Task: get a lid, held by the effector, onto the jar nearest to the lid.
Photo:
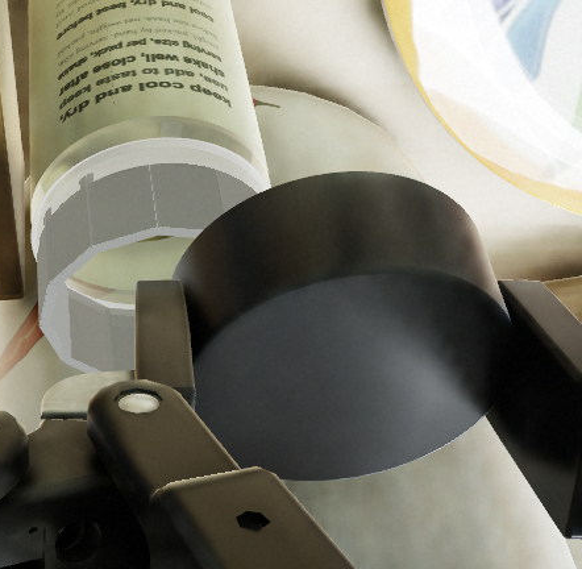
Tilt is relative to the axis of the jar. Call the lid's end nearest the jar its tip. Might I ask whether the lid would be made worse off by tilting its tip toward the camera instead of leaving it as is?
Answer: No
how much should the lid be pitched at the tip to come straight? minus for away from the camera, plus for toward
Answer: +3°
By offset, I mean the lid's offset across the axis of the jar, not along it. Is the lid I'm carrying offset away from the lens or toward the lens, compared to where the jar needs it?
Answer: It's offset toward the lens.
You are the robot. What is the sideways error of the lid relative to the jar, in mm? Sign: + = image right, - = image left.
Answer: +26.3 mm
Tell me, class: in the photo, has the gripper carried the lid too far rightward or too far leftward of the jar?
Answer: It has carried it too far rightward.
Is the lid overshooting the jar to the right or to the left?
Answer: right
